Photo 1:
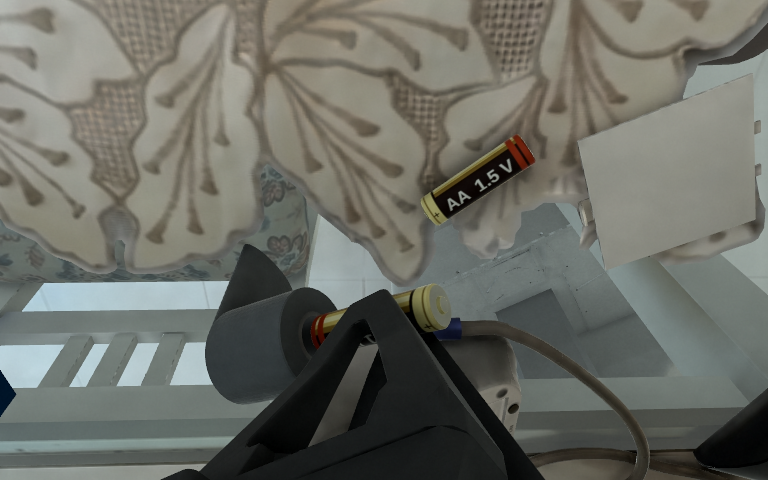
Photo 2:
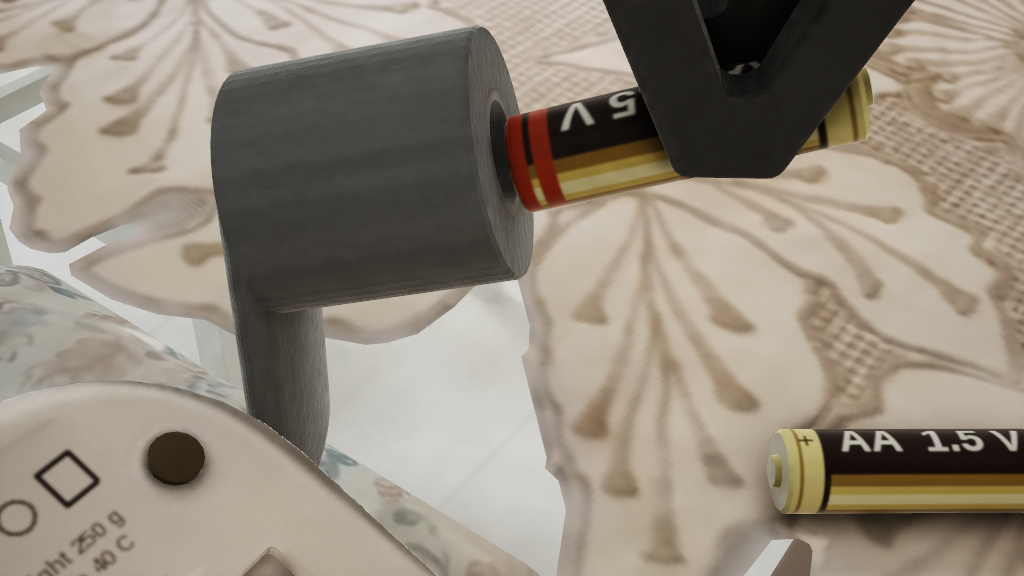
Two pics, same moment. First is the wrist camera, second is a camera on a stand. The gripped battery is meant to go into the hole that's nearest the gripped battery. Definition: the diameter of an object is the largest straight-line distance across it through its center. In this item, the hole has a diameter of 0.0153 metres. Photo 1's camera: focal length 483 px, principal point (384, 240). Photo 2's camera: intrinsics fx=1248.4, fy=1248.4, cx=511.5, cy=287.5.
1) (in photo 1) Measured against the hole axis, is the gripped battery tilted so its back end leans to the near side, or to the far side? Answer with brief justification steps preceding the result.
If it were straight, the gripped battery would be seen about 52° from end-on
It's seen about 48° from end-on
Its back end leans 52 - 48 = 4° to the near side, so its leading end points to the far side
=> Near side
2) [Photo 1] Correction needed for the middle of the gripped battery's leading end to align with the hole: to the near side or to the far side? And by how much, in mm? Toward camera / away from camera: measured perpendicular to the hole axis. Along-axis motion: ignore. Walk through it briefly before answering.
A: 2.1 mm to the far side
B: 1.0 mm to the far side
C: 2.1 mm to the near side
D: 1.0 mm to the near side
Photo 1: leading end at (323, 334), hole at (316, 337)
Photo 2: leading end at (515, 165), hole at (503, 152)
Let g be the gap along the axis, d the offset away from photo 1's camera, and s the offset downward in photo 1
s ≈ -0.2 mm
In photo 1 it looks 2.5 mm out along the axis: 0.78 g + 0.63 d = 2.5
In photo 2 it looks 2.1 mm across the axis (down is positive): 0.99 d - 0.14 s = 2.1
Solving: g = 1.5 mm, d = 2.1 mm
=> C
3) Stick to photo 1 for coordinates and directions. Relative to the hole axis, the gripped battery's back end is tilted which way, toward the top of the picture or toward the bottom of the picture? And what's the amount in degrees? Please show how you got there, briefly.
Leading end at (323, 334)
50 mm back along its center line: (444, 304)
If it were straight, that would be at (448, 303)
The difference has a component of 0.2 px toward the bottom of the picture
At about 3.3 px/mm, that's 0.2 / 3.3 = 0.1 mm
Its back end leans asin(0.1 / 50) = 0° that way
=> 0°
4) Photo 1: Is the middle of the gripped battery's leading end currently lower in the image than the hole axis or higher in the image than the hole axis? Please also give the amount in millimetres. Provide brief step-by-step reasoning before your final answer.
Leading end at (323, 334), hole at (316, 337)
Gap along the axis ≈ 1.5 mm
Pushed straight in, it lands at (320, 335)
Its miss has a component of 0.6 px toward the top of the picture
Scale that way ≈ 2.83 px/mm
Offset = 0.6 / 2.83 = 0.2 mm
=> 0.2 mm higher
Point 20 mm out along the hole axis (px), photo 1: (362, 325)
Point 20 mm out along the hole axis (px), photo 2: (641, 130)
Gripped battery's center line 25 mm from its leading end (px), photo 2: (687, 127)
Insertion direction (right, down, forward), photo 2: [-0.97, 0.14, 0.21]
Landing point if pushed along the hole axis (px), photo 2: (506, 167)
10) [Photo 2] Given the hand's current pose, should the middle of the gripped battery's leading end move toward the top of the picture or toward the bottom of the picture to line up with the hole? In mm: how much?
2.1 mm up
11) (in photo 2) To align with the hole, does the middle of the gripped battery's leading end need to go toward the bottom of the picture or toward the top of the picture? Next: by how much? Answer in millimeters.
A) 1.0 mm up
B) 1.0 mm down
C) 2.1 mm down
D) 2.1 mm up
D
